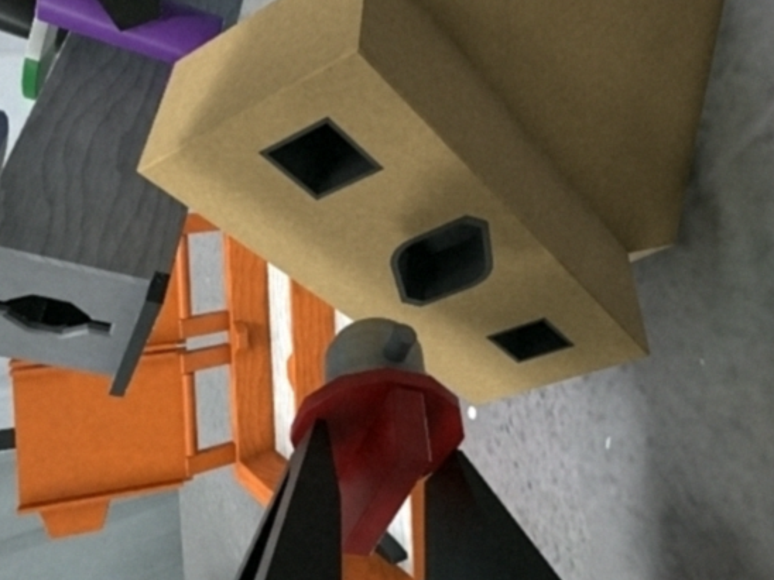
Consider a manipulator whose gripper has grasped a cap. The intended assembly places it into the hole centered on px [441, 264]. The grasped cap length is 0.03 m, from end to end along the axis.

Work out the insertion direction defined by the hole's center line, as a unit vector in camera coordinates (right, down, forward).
[0.00, -0.73, 0.69]
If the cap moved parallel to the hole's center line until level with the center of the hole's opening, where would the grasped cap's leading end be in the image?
[379, 240]
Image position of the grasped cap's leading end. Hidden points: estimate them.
[373, 345]
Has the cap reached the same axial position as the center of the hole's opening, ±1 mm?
no
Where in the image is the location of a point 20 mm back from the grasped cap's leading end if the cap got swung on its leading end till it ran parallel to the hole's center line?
[366, 461]
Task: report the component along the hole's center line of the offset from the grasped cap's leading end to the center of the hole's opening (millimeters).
23
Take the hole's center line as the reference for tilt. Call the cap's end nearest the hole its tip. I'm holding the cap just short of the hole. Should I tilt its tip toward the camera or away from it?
Toward the camera.
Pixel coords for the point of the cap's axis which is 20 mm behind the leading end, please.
[379, 445]
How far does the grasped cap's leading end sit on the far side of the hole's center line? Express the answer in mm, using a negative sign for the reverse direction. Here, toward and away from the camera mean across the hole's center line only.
-8
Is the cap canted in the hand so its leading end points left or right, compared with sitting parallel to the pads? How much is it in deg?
0°
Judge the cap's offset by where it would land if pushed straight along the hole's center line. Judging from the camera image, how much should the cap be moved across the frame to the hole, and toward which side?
13 mm toward the right
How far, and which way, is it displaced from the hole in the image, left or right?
13 mm left
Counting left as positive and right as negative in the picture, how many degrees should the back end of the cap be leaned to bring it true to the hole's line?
6°
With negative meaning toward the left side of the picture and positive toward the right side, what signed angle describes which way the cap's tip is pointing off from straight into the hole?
-6°
